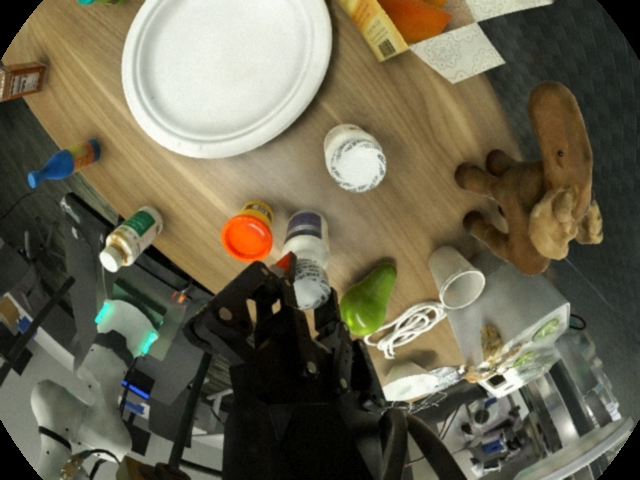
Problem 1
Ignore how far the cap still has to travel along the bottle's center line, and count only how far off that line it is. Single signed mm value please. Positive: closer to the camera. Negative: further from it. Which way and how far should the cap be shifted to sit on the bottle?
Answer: -5.0

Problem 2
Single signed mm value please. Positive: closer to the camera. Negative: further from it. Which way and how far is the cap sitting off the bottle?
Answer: 5.0
